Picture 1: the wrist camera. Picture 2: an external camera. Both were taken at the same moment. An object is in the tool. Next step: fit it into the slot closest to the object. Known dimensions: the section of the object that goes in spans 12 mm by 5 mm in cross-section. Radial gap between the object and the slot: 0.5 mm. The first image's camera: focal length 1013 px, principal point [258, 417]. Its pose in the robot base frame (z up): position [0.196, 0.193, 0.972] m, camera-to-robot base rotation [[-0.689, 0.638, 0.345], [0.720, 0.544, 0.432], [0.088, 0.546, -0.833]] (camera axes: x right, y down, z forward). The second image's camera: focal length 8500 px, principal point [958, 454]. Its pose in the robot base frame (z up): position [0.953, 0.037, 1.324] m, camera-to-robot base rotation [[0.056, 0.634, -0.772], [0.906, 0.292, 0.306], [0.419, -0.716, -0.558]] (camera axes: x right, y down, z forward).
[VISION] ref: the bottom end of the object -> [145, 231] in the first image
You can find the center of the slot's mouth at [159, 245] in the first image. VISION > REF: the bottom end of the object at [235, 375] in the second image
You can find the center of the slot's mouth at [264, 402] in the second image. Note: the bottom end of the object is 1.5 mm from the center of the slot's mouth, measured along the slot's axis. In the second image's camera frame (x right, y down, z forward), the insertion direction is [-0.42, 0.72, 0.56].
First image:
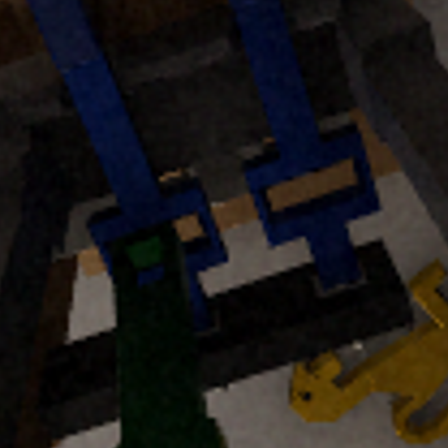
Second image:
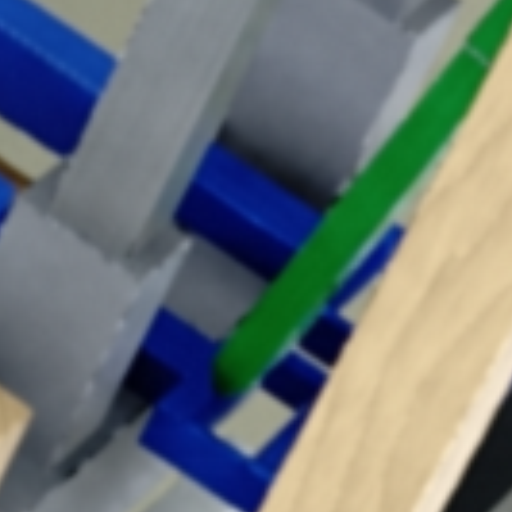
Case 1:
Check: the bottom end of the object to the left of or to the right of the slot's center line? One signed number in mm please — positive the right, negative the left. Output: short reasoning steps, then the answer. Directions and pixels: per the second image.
Leading end at [235, 375], slot at [264, 402]
Gap along the axis ≈ 1.5 mm
Pushed straight in, it lands at [229, 385]
Its miss has a component of 38.4 px to the left
Scale that way ≈ 9.5 px/mm
Offset = 38.4 / 9.5 = 4.0 mm
Final answer: -4.0
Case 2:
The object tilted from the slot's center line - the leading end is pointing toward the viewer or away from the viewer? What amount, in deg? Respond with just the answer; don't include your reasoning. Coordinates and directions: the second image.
Away, 2°
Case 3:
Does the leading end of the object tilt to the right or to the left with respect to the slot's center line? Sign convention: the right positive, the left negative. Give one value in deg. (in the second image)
-9
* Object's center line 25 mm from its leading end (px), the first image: [153, 312]
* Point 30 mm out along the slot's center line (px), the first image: [160, 320]
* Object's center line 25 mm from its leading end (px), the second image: [354, 225]
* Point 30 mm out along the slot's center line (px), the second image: [372, 193]
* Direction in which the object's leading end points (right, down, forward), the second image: [-0.55, 0.62, 0.57]
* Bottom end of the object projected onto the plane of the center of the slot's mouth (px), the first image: [145, 228]
